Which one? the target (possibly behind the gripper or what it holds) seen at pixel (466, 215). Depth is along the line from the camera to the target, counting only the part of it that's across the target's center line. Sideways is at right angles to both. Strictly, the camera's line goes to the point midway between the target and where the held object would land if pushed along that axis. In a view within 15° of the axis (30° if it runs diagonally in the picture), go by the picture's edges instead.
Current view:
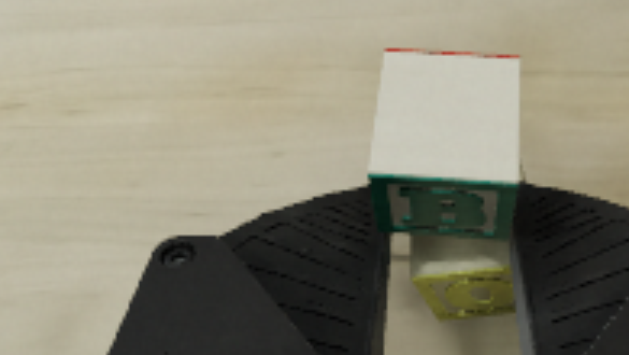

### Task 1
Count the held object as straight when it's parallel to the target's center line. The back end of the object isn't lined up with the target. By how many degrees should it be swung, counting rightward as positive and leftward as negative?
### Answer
-10°
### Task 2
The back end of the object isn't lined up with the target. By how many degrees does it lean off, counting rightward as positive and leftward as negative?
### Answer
+10°
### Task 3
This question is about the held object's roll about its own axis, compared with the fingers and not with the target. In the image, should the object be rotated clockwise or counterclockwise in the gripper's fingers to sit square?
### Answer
counterclockwise
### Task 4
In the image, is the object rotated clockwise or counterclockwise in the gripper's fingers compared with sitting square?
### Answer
clockwise
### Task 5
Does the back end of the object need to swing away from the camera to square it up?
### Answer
Yes
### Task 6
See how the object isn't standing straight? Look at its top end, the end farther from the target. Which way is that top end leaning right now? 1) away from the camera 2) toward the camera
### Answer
2
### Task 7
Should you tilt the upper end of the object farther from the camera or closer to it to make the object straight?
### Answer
farther
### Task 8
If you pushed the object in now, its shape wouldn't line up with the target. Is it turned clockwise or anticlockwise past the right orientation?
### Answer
It's turned clockwise past it.
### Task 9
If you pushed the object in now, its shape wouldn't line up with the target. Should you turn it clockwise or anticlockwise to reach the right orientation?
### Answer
Turn it anticlockwise.
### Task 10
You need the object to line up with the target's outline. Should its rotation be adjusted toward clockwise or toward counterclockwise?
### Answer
It should be adjusted toward counterclockwise.
